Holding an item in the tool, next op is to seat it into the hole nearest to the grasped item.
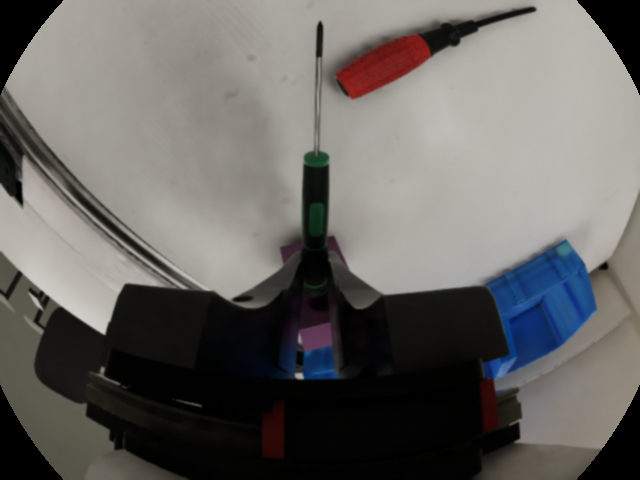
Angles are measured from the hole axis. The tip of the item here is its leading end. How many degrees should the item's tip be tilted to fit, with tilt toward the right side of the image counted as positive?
3°
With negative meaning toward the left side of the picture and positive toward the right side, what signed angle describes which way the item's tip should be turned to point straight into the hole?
+3°
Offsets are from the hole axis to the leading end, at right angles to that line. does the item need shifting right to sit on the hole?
yes
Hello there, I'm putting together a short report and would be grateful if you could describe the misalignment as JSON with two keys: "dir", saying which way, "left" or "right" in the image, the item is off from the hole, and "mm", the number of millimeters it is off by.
{"dir": "left", "mm": 5.2}
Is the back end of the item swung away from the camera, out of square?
No
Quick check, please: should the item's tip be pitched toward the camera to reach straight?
Yes
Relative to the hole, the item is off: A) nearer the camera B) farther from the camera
B
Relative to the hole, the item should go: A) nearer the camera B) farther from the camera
A
